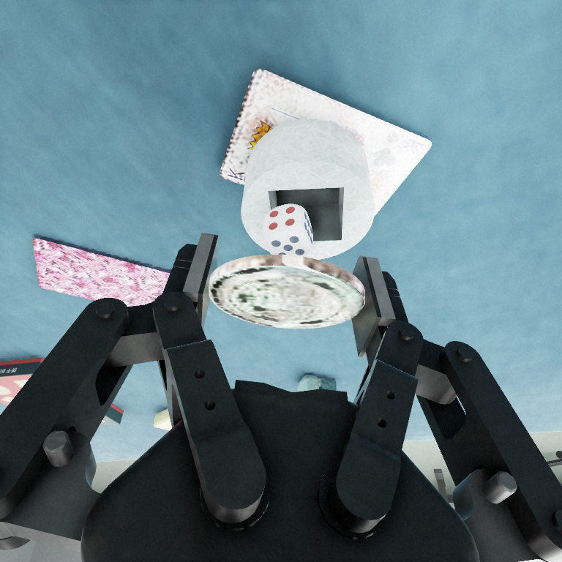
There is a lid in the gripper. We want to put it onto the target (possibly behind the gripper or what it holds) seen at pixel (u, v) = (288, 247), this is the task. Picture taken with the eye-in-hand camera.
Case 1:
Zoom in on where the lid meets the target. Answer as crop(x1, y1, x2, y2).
crop(180, 160, 420, 400)
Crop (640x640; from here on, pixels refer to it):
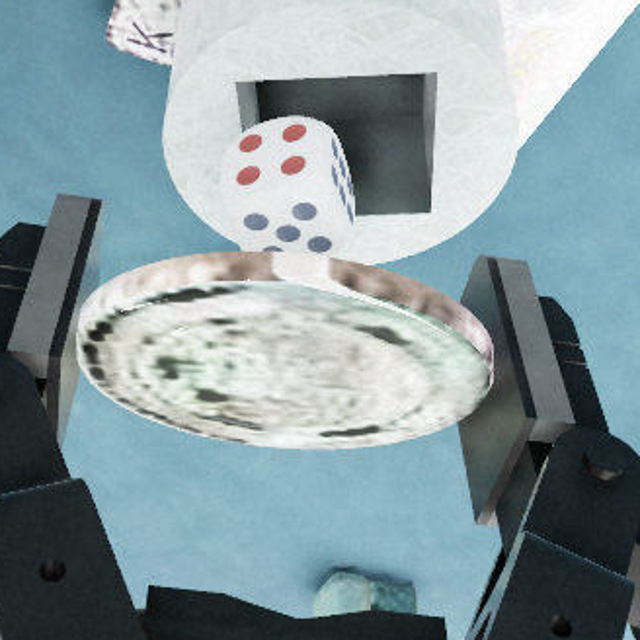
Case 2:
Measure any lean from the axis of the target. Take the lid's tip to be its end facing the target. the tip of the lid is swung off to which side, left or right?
right
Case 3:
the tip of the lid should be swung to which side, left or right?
left
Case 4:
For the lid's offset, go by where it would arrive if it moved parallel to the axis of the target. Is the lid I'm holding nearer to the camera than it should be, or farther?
It's farther than it should be.
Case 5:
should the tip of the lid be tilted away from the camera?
yes
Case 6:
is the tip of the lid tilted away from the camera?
no
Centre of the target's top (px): [288, 233]
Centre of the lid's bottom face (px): [283, 355]
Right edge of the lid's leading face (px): [489, 371]
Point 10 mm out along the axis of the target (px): [286, 283]
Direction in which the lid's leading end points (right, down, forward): [0.08, -0.89, 0.44]
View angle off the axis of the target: 47°
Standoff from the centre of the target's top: 19.7 mm
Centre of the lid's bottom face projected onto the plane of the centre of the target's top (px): [286, 254]
